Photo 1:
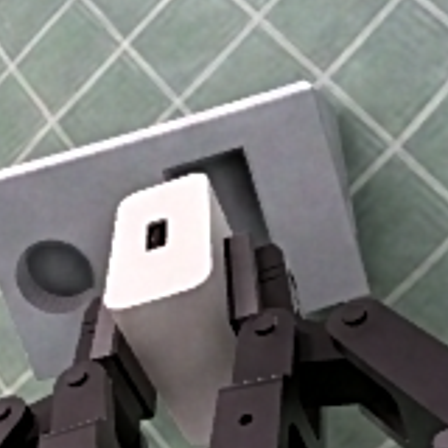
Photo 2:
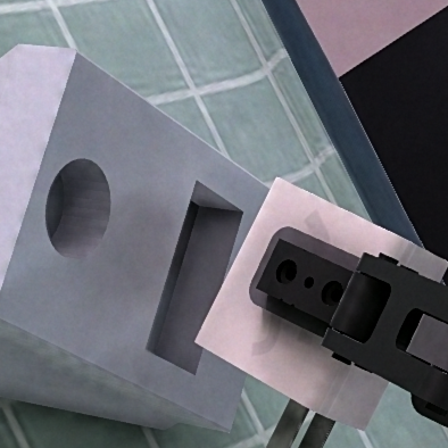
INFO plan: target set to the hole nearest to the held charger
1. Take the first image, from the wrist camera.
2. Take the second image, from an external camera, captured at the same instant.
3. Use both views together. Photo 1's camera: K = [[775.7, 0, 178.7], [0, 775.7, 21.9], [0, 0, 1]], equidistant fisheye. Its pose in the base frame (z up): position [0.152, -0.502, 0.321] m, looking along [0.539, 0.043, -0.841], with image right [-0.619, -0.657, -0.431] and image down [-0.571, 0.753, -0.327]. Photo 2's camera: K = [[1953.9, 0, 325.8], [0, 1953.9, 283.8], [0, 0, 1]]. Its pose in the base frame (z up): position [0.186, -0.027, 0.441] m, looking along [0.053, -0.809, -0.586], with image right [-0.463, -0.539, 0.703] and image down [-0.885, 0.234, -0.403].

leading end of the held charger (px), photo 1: [195, 252]
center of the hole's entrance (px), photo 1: [225, 231]
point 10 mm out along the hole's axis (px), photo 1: [225, 241]
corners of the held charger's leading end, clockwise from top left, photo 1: [125, 196], [200, 170], [260, 302], [190, 324]
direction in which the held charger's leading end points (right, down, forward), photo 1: [0.01, -0.31, 0.95]
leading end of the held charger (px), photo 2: [255, 268]
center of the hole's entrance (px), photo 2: [195, 278]
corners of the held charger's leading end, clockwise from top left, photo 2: [272, 174], [318, 199], [238, 358], [190, 339]
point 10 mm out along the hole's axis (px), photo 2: [224, 283]
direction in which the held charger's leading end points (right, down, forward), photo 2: [-0.70, -0.37, 0.61]
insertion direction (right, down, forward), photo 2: [-0.84, -0.13, 0.52]
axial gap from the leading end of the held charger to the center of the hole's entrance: 0.0241 m
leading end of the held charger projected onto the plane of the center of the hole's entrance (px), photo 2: [184, 257]
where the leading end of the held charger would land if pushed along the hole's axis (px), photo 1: [196, 228]

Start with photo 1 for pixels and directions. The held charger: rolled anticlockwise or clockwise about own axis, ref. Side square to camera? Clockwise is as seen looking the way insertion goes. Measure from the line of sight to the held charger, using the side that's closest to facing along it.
anticlockwise

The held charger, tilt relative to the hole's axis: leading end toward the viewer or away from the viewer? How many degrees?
toward, 17°

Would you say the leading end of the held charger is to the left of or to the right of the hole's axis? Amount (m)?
left, 0.0088 m

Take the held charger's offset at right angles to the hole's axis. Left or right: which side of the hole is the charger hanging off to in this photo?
left
